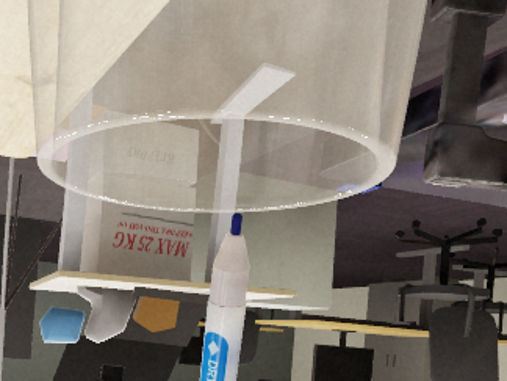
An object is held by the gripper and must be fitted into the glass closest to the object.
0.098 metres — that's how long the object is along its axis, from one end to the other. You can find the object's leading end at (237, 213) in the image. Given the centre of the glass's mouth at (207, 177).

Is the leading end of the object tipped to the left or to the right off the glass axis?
Right

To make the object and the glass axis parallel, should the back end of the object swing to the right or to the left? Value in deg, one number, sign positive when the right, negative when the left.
3

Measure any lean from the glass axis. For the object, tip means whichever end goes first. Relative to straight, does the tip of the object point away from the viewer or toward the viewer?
toward
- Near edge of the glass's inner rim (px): (204, 119)
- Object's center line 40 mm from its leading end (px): (220, 362)
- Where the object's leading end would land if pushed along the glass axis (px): (239, 181)
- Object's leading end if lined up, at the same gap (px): (205, 209)
